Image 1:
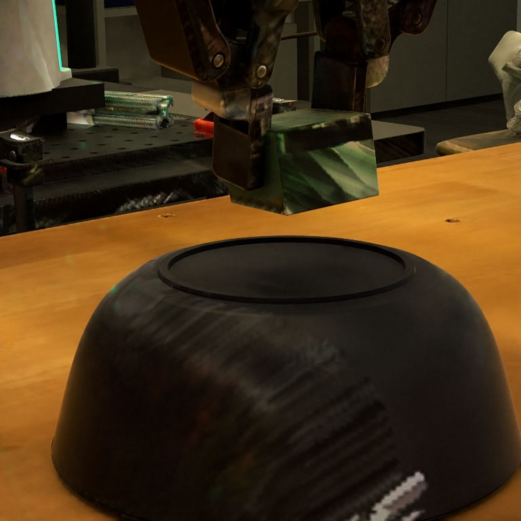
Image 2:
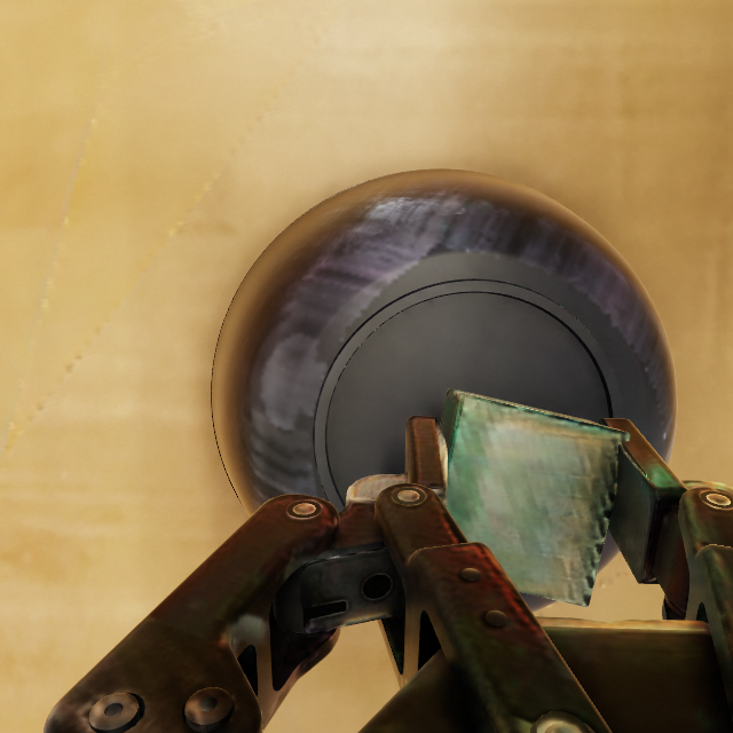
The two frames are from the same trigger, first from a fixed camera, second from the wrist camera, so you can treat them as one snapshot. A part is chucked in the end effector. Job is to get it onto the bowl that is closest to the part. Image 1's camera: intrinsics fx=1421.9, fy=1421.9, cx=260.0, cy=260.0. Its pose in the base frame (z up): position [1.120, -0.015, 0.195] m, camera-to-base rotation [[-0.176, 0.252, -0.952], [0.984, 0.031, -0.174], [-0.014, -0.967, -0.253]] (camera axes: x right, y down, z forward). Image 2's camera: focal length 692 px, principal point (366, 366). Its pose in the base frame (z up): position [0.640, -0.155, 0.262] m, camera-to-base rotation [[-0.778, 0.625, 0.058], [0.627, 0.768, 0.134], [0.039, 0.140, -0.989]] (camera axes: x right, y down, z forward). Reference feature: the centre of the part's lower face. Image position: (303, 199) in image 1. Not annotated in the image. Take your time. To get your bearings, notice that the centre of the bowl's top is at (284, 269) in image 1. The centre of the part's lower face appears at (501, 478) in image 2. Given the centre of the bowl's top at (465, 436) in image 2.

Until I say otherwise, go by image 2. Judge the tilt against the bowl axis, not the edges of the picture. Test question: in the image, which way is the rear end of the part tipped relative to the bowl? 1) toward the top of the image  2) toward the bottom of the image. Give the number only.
1

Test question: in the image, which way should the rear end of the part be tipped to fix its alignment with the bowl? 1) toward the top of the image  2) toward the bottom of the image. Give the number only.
2

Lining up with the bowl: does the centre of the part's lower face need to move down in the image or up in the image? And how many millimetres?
5.0 mm up

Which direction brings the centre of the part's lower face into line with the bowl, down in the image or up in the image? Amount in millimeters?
5.0 mm up

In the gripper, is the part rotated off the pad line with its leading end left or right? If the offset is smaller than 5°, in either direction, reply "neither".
neither

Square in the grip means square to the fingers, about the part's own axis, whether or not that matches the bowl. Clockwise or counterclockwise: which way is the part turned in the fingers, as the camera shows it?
clockwise

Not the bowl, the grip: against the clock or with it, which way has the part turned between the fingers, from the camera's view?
with

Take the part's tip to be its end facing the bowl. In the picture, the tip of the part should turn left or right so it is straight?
left

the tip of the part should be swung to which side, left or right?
left
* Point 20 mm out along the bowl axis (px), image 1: (283, 214)
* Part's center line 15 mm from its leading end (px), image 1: (299, 157)
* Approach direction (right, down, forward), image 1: [0.01, 0.97, 0.25]
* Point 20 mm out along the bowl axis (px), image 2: (478, 454)
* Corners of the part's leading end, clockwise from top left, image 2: (447, 387), (590, 419), (554, 568), (413, 536)
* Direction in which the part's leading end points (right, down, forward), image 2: [0.02, -0.05, 1.00]
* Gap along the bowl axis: 25.4 mm
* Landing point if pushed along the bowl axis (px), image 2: (481, 452)
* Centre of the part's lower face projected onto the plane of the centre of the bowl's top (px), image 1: (304, 270)

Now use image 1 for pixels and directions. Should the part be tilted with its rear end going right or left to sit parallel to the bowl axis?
Right

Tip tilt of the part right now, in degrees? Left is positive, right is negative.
-6°
